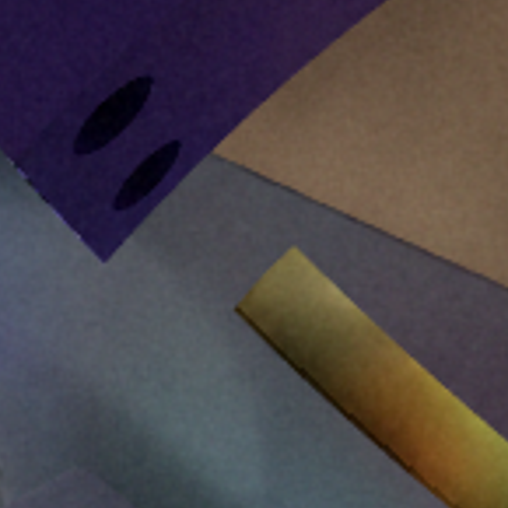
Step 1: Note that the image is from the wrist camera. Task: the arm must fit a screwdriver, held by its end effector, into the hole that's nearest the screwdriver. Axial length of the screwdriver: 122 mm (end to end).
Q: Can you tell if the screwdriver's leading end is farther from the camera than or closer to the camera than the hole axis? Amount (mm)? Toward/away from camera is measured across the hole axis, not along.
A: Closer, 2 mm

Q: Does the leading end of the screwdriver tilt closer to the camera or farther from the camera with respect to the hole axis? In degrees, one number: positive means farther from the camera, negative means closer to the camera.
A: -1

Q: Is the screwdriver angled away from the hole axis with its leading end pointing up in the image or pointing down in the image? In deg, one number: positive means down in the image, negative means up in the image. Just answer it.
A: 0

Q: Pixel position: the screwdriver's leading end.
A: (262, 275)

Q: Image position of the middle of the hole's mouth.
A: (113, 116)

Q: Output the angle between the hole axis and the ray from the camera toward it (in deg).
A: 57 deg

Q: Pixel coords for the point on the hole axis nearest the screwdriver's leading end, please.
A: (266, 282)

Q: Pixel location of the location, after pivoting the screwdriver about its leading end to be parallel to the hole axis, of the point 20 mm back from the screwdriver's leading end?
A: (461, 461)

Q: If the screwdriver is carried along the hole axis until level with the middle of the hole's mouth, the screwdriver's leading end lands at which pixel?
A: (106, 105)
